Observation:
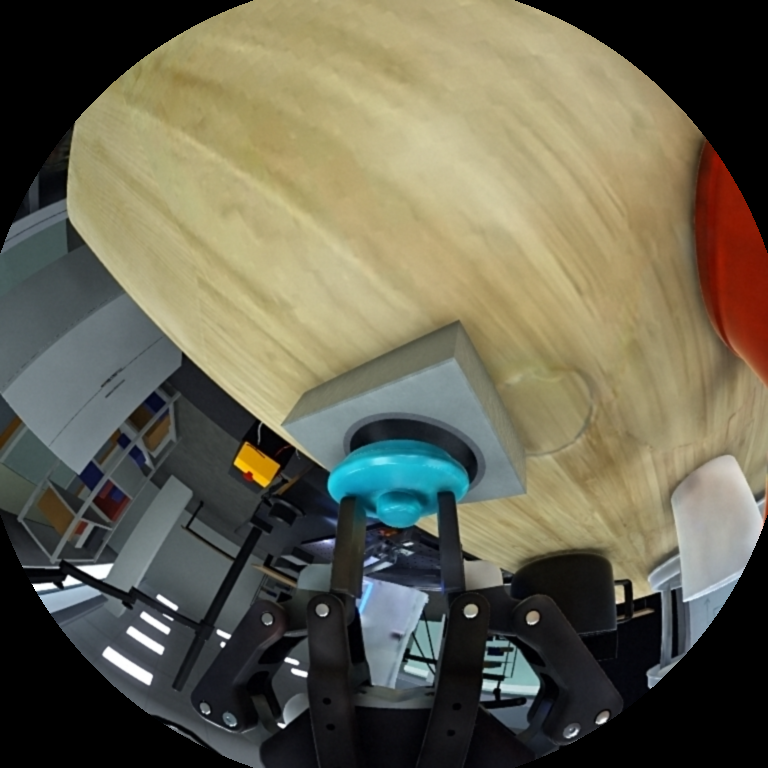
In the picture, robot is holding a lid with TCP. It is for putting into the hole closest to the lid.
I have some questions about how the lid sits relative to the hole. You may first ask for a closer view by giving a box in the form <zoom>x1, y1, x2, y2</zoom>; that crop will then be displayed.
<zoom>270, 360, 520, 610</zoom>
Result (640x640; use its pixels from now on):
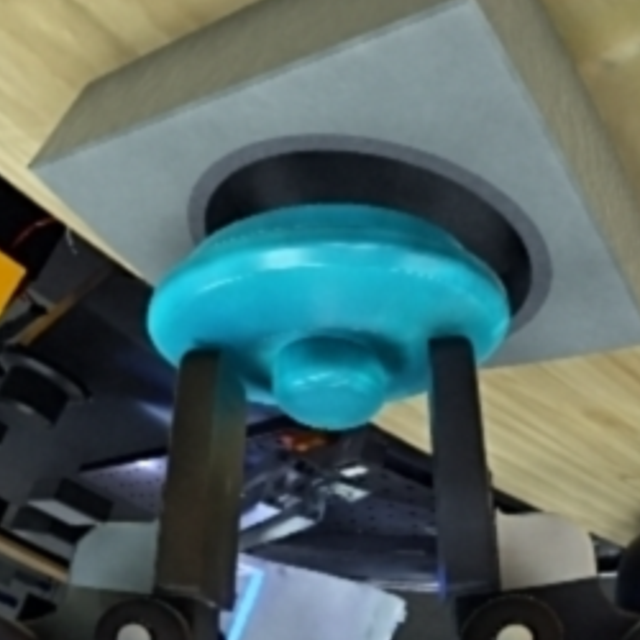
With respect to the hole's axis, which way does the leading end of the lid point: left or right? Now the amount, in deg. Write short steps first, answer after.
Leading end at (327, 286)
20 mm back along its center line: (328, 398)
If it were straight, that would be at (292, 392)
The difference has a component of 35.9 px right
At about 6.67 px/mm, that's 35.9 / 6.67 = 5.4 mm
Its tail end leans asin(5.4 / 20) = 16° that way, so its leading end points left
So: Left, 16°
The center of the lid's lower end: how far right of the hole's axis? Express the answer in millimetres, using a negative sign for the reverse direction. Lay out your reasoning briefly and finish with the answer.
Leading end at (327, 286), hole at (362, 267)
Gap along the axis ≈ 6.8 mm
Pushed straight in, it lands at (337, 254)
Its miss has a component of 27.5 px left
Scale that way ≈ 5.82 px/mm
Offset = 27.5 / 5.82 = 4.7 mm
So: -4.7
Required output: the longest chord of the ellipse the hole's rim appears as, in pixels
333 px
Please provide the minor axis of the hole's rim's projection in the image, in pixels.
189 px
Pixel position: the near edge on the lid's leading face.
(350, 199)
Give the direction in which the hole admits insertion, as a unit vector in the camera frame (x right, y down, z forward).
[0.28, -0.62, 0.73]
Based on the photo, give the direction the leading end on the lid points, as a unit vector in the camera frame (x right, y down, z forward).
[0.02, -0.66, 0.75]
